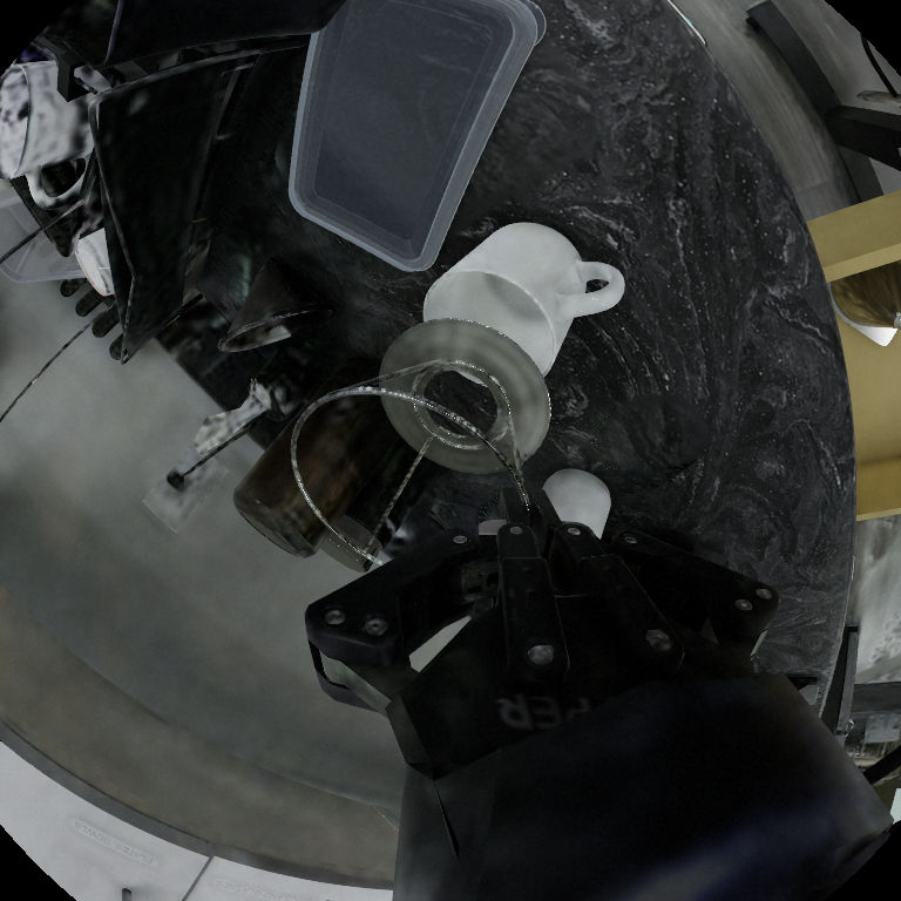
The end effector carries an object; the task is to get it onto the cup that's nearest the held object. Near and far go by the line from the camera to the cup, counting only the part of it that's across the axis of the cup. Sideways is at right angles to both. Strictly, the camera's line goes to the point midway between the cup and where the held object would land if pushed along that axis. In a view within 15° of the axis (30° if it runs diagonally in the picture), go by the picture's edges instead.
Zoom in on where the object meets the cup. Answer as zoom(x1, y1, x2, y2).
zoom(240, 160, 660, 580)
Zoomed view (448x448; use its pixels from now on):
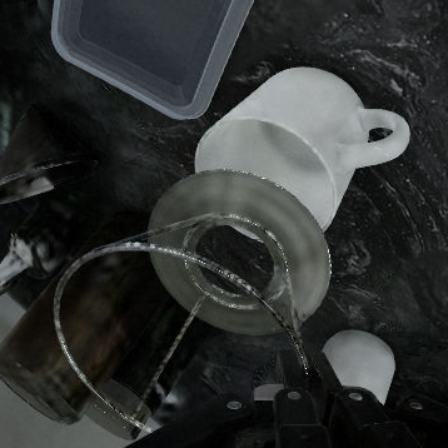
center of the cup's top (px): [261, 186]
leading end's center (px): [234, 260]
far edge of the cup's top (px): [233, 228]
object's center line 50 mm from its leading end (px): [198, 321]
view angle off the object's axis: 37°
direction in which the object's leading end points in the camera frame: [0.33, -0.61, 0.72]
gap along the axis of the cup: 27 mm
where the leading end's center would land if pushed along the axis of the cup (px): [256, 228]

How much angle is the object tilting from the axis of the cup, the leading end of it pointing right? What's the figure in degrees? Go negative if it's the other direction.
-1

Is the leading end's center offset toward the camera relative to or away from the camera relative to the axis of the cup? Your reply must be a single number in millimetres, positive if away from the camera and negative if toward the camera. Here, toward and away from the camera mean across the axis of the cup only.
28

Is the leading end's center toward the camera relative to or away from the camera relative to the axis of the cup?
away

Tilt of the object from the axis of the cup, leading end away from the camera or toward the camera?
away

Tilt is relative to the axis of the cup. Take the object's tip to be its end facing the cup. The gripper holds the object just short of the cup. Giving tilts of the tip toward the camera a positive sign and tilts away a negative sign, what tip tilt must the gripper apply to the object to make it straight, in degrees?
+16°
